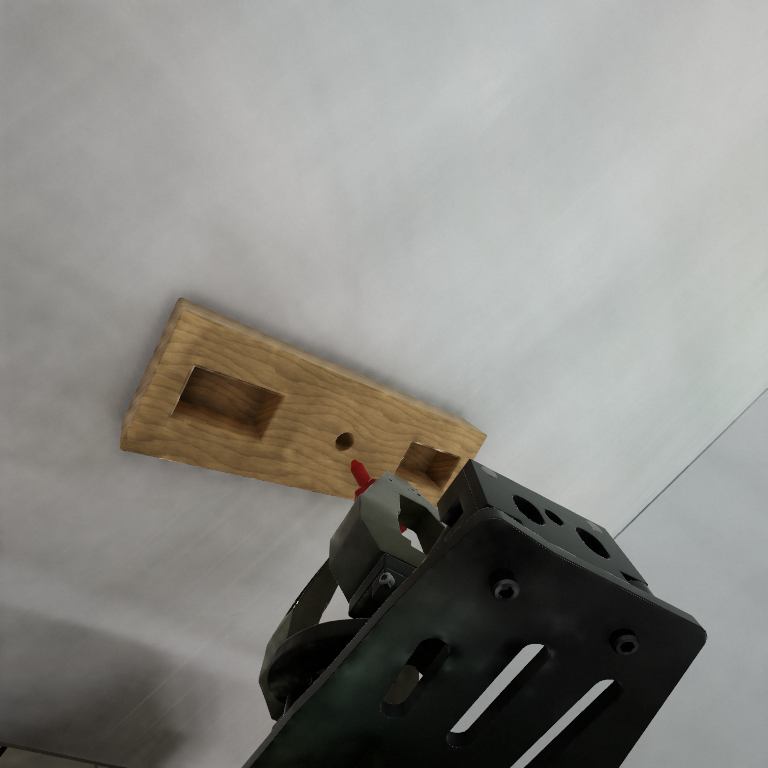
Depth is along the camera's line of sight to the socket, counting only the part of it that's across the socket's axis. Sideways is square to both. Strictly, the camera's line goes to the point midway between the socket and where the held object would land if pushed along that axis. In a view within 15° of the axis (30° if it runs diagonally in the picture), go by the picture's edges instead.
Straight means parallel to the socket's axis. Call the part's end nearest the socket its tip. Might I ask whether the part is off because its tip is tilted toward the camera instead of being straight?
Yes

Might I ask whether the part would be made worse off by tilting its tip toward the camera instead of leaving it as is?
Yes

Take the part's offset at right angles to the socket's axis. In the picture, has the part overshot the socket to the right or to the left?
It has overshot to the left.

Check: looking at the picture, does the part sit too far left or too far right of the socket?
Too far left

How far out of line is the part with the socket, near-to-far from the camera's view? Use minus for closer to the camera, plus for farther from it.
+3.5 mm

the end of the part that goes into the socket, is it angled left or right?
right
